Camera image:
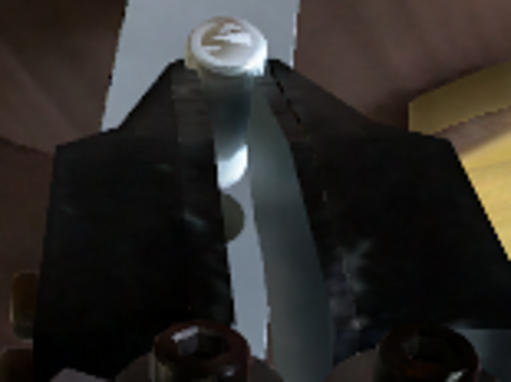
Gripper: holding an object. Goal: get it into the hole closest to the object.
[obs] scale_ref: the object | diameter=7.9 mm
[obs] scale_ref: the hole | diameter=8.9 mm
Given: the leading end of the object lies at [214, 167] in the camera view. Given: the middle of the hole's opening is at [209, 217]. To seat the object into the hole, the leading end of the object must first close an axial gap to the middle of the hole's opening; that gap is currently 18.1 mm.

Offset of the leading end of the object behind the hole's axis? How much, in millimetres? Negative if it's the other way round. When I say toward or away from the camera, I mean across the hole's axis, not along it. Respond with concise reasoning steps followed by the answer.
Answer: Leading end at [214, 167], hole at [209, 217]
Gap along the axis ≈ 18.1 mm
Pushed straight in, it lands at [204, 259]
Its miss has a component of 42.9 px toward the viewer
Scale that way ≈ 6.57 px/mm
Offset = 42.9 / 6.57 = 6.5 mm
So: -6.5
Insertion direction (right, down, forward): [0.02, 0.58, 0.81]
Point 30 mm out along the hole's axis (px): [228, 49]
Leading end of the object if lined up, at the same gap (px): [220, 122]
